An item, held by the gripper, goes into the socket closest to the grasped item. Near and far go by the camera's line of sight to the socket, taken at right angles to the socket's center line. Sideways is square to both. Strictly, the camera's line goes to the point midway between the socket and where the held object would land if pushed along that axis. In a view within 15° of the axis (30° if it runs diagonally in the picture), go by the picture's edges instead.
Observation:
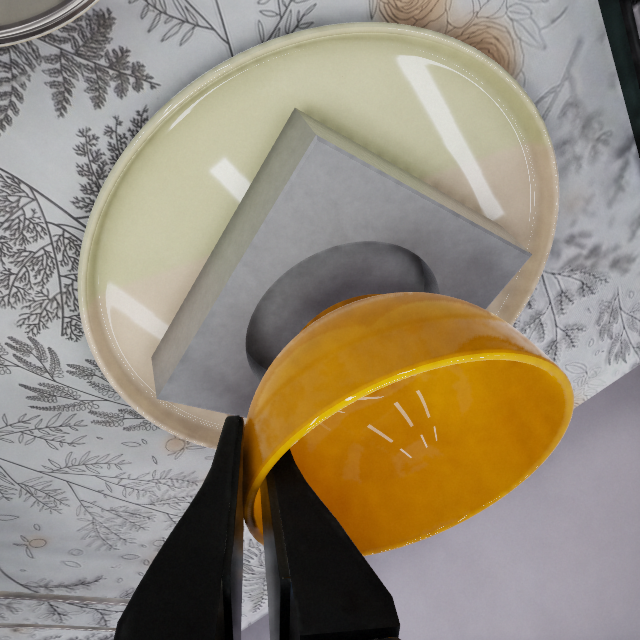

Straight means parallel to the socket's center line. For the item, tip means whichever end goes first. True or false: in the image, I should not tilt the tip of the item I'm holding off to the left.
False

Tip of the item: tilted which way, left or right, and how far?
3° to the right

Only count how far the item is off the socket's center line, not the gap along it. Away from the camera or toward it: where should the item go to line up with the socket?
Away from it

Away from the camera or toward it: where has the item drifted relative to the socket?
Toward it

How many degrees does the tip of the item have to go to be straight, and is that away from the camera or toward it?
5°, away from the camera
